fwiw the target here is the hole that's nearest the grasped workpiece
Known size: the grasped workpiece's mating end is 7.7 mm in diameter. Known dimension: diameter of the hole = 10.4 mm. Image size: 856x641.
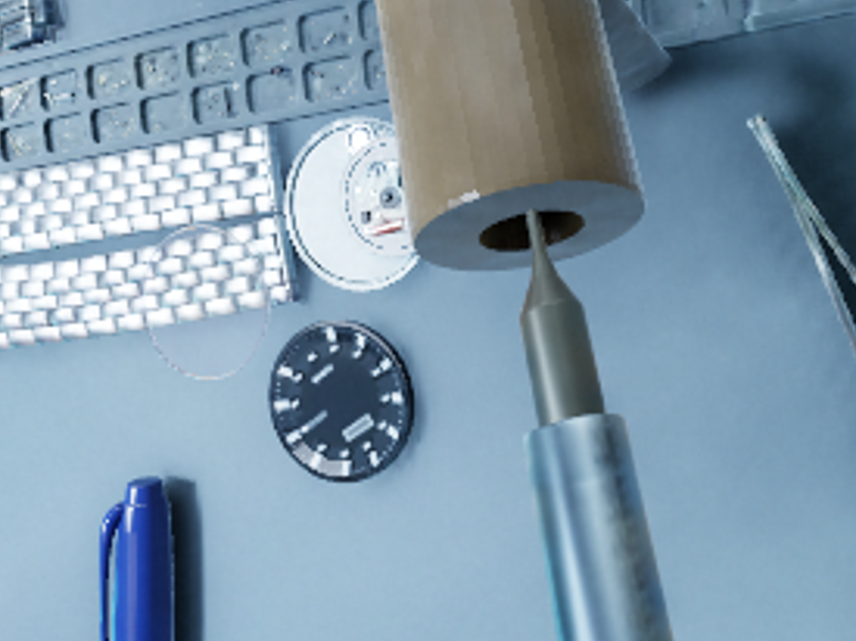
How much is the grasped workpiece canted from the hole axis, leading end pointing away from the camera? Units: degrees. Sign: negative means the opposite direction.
5
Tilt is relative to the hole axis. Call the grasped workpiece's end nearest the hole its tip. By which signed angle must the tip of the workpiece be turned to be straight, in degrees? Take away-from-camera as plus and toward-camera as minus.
-5°
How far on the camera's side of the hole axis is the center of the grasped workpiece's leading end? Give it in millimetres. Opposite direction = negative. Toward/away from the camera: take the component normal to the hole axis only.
9.6
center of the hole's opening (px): (532, 232)
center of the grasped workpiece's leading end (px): (531, 211)
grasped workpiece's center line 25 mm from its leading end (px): (591, 520)
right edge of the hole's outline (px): (584, 222)
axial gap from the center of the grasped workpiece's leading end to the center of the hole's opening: 1.7 mm
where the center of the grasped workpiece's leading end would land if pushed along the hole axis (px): (528, 192)
